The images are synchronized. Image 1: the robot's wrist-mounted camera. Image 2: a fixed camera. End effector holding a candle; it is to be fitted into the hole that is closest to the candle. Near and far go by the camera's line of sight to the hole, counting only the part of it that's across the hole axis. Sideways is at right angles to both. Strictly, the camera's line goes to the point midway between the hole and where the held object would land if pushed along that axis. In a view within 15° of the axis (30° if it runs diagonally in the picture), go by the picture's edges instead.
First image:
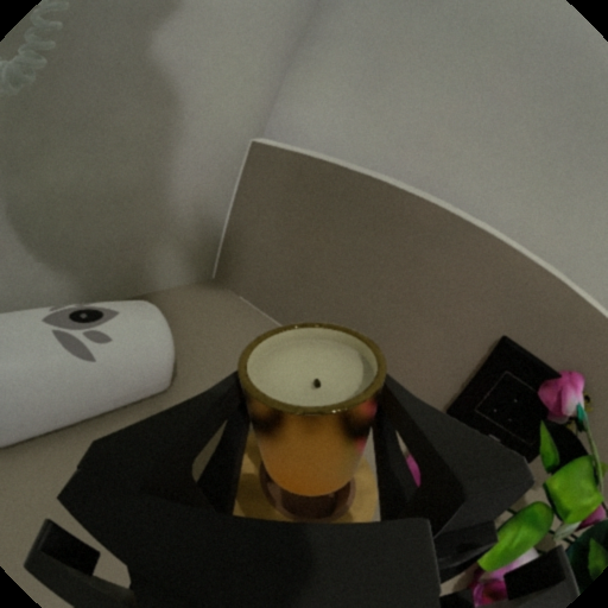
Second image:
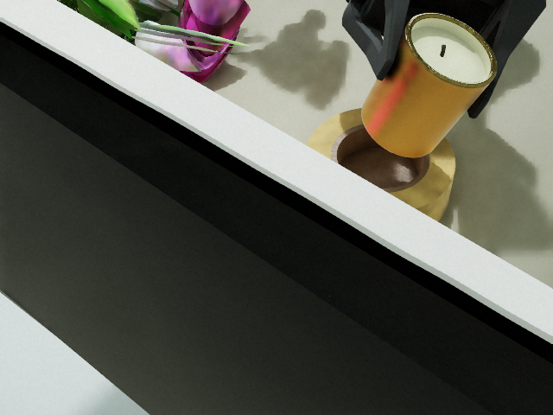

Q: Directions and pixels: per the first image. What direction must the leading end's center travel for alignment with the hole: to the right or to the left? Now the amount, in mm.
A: 6.6 mm right

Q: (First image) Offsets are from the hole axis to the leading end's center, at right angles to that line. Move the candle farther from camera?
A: Yes

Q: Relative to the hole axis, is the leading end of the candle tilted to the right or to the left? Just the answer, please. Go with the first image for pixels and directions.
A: right

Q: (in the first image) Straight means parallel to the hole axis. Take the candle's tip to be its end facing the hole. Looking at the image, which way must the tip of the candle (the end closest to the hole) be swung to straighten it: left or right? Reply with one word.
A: left
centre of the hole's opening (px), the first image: (309, 478)
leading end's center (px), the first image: (311, 456)
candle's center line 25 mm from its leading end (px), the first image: (312, 425)
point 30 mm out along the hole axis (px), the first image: (331, 453)
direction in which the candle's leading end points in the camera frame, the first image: [0.02, 0.90, 0.43]
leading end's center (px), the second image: (397, 126)
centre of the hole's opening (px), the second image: (380, 156)
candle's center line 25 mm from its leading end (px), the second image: (418, 97)
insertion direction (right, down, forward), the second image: [0.00, 0.67, 0.74]
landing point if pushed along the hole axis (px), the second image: (393, 157)
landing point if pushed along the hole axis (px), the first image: (296, 476)
